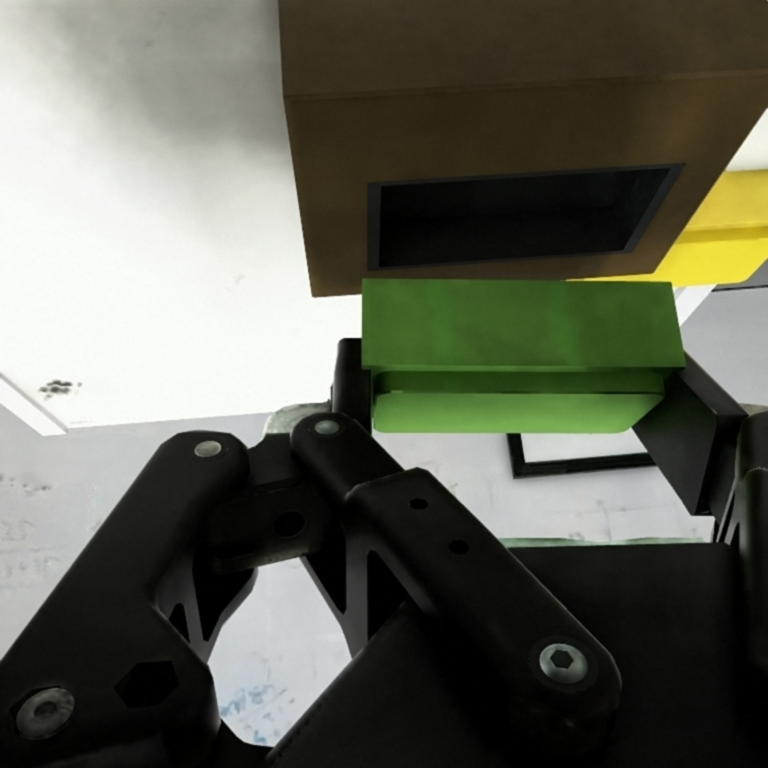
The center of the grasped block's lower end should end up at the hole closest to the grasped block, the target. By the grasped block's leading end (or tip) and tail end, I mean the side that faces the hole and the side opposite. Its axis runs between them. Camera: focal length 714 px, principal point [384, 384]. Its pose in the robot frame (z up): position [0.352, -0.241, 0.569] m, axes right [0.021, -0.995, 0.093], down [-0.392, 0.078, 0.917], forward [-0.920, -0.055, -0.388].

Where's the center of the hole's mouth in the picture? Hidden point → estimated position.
[513, 221]

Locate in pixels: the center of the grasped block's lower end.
[503, 315]

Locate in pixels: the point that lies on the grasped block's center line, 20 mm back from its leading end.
[509, 398]

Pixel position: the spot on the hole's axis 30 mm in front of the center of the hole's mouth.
[535, 332]

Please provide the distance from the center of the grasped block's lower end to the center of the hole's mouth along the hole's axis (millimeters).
25 mm

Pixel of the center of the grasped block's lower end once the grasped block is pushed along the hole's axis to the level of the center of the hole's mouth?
[486, 222]

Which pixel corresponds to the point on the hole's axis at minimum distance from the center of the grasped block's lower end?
[532, 313]

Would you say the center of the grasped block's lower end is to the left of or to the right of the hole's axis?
left

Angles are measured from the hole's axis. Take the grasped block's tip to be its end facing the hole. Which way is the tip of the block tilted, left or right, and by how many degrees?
Right, 5.1 degrees

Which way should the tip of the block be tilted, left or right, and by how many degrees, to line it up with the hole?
Left, 5.1 degrees

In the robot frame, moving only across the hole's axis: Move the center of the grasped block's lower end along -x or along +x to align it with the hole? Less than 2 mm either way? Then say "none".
none

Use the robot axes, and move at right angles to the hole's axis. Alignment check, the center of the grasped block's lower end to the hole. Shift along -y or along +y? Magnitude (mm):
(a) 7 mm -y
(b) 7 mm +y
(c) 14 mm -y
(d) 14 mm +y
a

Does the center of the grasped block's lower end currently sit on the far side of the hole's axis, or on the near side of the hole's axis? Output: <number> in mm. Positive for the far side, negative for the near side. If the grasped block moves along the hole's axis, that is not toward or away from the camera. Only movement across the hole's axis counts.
-2

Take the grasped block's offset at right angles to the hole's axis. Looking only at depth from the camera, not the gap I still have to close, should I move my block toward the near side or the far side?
Toward the far side.

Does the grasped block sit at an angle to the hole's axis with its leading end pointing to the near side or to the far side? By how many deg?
near side, 0.2°

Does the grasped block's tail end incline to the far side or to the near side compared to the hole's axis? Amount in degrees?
far side, 0.2°

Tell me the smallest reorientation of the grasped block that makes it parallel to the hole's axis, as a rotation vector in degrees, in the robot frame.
[5, 2, 0]

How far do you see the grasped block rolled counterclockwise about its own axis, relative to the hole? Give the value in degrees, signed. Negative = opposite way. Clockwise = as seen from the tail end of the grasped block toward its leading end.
-0.7

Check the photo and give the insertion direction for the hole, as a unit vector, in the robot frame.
[0.00, 0.00, -1.00]
